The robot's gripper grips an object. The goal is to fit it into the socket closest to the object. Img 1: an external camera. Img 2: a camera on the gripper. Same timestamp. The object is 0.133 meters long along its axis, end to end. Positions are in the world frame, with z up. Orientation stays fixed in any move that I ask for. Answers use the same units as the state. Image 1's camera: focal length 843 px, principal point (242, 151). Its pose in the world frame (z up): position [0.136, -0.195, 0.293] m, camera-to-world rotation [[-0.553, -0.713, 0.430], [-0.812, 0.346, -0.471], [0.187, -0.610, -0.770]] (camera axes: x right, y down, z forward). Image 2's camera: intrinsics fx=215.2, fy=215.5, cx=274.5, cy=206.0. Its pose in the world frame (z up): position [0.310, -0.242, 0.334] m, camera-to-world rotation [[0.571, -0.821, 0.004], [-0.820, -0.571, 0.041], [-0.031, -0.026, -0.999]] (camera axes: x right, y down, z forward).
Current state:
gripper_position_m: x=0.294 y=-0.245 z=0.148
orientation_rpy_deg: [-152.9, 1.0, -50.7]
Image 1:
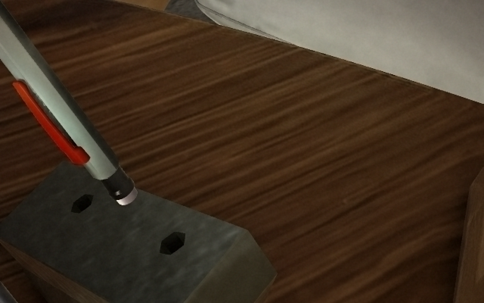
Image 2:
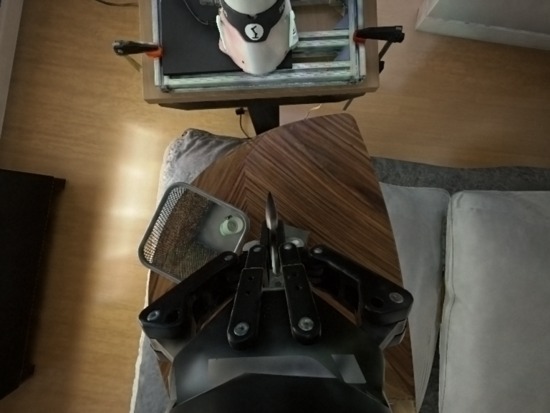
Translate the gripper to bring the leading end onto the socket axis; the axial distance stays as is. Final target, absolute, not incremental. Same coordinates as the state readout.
x=0.292 y=-0.246 z=0.150
